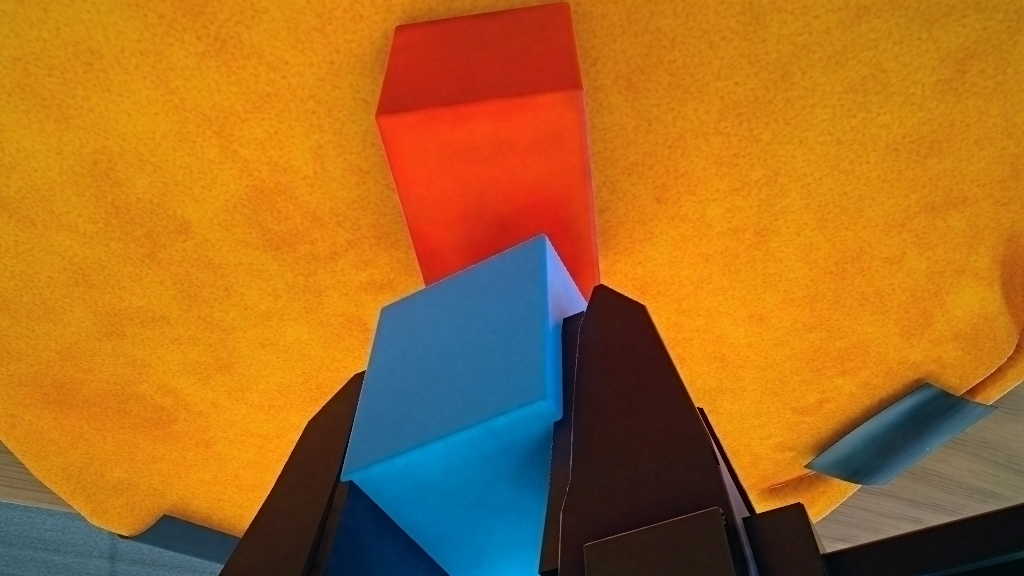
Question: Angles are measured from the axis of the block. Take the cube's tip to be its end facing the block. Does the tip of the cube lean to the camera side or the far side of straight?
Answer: It leans to the far side, by 5°.
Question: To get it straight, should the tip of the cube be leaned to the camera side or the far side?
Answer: Lean it 5° to the camera side.
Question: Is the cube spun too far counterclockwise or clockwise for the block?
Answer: Counterclockwise
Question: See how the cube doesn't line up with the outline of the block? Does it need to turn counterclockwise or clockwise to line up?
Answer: clockwise
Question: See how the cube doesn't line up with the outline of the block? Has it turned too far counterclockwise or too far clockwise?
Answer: counterclockwise
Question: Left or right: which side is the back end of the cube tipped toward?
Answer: Left
